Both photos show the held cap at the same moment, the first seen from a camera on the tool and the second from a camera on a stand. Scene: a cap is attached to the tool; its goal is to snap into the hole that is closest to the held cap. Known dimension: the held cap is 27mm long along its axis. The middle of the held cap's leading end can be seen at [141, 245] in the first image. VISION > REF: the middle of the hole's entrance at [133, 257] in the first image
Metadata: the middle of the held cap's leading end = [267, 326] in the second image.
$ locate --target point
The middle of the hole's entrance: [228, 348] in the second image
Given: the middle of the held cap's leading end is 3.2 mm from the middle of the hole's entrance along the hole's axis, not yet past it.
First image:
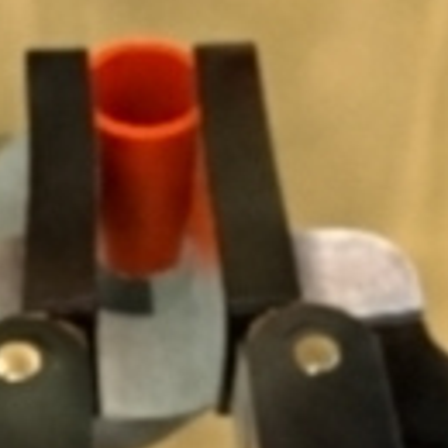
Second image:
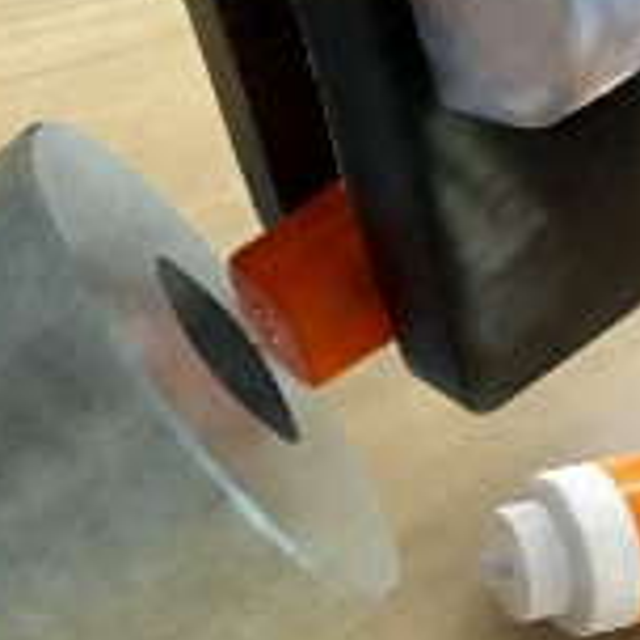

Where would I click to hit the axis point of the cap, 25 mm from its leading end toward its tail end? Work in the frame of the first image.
[143, 102]

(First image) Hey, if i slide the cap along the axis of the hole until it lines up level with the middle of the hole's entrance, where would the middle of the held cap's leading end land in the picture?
[133, 253]

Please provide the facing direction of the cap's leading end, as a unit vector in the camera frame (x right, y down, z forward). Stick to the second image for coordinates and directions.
[-0.81, 0.52, -0.26]

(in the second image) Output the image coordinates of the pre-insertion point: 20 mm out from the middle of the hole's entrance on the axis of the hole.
[453, 176]

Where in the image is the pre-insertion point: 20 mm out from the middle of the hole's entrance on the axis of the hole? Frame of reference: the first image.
[186, 200]

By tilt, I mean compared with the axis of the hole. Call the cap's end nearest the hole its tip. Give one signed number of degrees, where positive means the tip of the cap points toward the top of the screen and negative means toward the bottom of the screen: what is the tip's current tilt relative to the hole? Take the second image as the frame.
4

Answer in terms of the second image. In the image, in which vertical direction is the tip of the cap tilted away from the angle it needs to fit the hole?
Up

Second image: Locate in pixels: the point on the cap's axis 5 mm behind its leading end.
[323, 290]

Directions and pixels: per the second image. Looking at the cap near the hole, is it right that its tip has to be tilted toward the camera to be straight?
No

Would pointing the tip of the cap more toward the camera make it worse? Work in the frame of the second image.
Yes

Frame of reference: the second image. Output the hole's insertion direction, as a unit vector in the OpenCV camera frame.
[-0.79, 0.60, 0.16]

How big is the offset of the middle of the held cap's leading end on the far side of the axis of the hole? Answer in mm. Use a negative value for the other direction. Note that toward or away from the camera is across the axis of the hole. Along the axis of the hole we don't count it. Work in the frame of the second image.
+0.3

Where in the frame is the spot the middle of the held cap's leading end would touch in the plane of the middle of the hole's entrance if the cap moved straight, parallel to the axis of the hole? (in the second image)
[232, 352]

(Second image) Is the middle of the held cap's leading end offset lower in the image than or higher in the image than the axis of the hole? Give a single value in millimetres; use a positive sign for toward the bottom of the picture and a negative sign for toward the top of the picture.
+0.4
